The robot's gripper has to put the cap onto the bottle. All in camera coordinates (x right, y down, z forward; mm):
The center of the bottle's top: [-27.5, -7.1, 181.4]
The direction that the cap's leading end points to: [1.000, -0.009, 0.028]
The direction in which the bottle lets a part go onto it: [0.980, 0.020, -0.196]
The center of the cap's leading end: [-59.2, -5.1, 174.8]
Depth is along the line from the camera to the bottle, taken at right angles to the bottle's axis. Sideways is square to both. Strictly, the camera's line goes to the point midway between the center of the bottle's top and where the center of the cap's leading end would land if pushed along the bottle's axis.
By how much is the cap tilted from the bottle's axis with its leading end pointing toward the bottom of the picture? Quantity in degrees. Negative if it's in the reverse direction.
-1
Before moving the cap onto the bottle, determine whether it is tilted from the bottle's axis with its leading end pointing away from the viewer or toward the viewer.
away
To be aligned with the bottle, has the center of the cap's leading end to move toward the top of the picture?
yes
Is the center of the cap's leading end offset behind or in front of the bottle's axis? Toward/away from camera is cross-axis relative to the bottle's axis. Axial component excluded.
in front
